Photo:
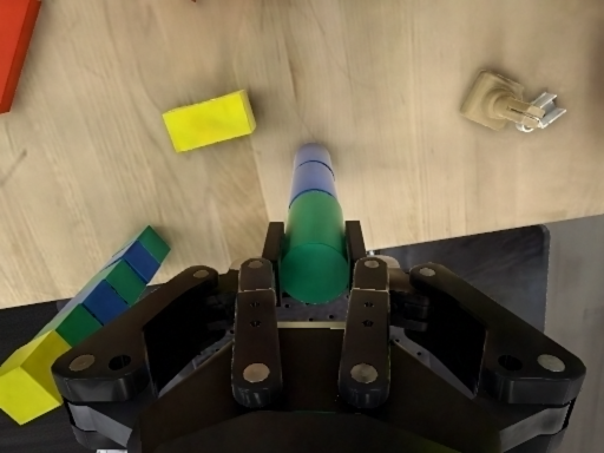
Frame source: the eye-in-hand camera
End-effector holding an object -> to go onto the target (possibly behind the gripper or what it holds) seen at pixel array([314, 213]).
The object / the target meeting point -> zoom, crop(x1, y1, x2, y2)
crop(250, 130, 390, 270)
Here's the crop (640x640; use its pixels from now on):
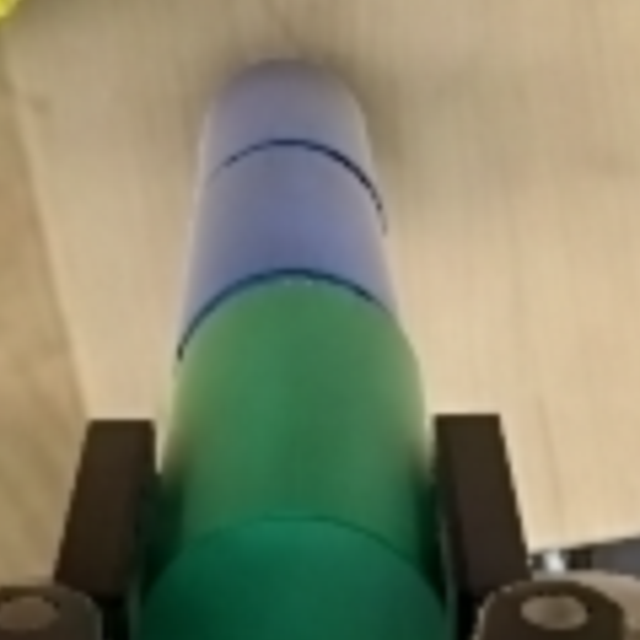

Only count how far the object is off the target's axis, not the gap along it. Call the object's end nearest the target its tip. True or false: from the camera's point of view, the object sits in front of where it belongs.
True

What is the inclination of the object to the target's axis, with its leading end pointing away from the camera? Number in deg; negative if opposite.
-2

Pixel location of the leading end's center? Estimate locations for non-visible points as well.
x=298, y=395

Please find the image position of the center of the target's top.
x=292, y=382

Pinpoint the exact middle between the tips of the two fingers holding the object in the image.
x=295, y=506

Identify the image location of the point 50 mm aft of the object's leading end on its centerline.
x=294, y=606

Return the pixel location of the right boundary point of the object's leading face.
x=423, y=390

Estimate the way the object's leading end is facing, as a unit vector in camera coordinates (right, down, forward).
[0.04, -0.42, 0.91]

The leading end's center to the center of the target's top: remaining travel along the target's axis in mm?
10.2 mm

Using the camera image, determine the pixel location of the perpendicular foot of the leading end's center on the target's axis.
x=294, y=414

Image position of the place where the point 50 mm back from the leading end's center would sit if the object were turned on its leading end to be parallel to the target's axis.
x=309, y=592

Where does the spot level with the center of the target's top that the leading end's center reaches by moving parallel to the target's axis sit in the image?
x=296, y=364
